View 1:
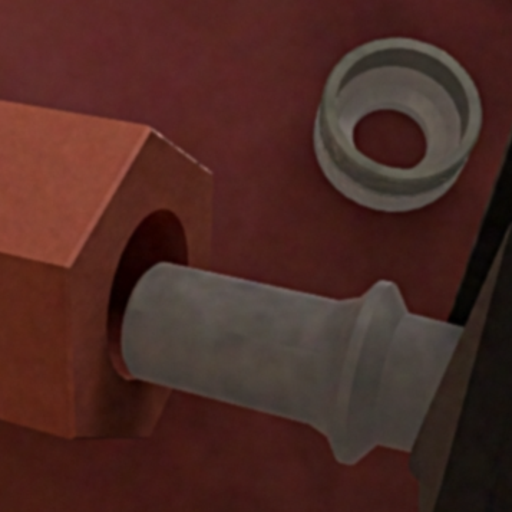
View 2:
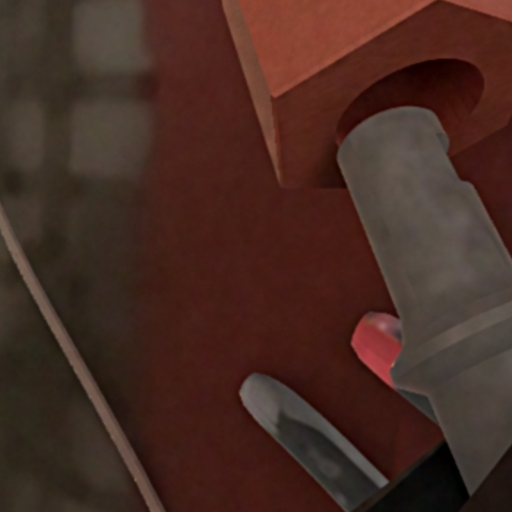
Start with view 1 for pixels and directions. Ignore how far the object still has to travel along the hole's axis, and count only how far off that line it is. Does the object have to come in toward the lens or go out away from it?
out
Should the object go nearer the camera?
No
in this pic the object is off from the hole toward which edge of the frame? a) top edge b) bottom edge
b
